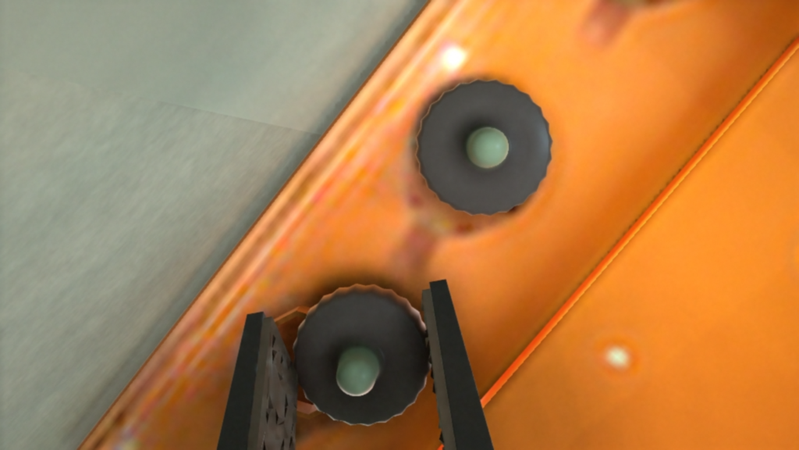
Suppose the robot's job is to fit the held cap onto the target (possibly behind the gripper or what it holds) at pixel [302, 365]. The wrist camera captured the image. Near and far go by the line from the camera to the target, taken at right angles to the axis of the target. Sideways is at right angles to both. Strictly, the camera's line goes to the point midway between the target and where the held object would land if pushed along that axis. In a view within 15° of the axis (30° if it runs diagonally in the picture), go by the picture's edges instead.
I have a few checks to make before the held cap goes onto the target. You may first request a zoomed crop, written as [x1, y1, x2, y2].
[170, 20, 600, 450]
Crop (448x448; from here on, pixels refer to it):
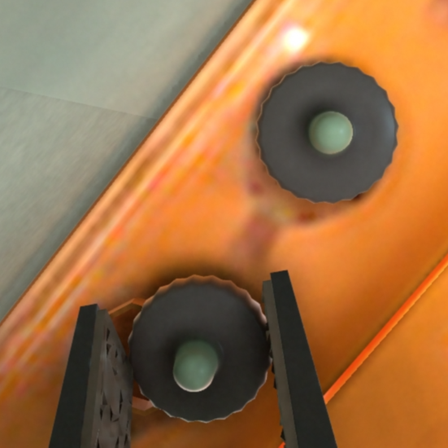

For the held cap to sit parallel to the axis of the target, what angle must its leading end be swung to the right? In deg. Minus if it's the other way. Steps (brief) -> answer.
Leading end at (202, 343)
20 mm back along its center line: (194, 368)
If it were straight, that would be at (193, 369)
The difference has a component of 0.8 px to the right
At about 4.44 px/mm, that's 0.8 / 4.44 = 0.2 mm
Its back end leans asin(0.2 / 20) = 1° that way, so its leading end points to the left
Final answer: 1

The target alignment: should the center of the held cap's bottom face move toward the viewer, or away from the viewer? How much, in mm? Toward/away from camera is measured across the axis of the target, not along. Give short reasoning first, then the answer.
Leading end at (202, 343), target at (138, 360)
Gap along the axis ≈ 3.1 mm
Pushed straight on, it lands at (203, 339)
Its miss has a component of 46.8 px toward the viewer
Scale that way ≈ 3.72 px/mm
Offset = 46.8 / 3.72 = 12.6 mm
Final answer: away, 12.6 mm

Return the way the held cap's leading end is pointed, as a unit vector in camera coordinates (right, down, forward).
[0.03, -0.10, 0.99]

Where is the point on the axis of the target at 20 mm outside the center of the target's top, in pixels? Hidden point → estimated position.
(121, 387)

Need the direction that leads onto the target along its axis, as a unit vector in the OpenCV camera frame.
[0.05, -0.10, 0.99]

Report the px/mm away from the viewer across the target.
3.7
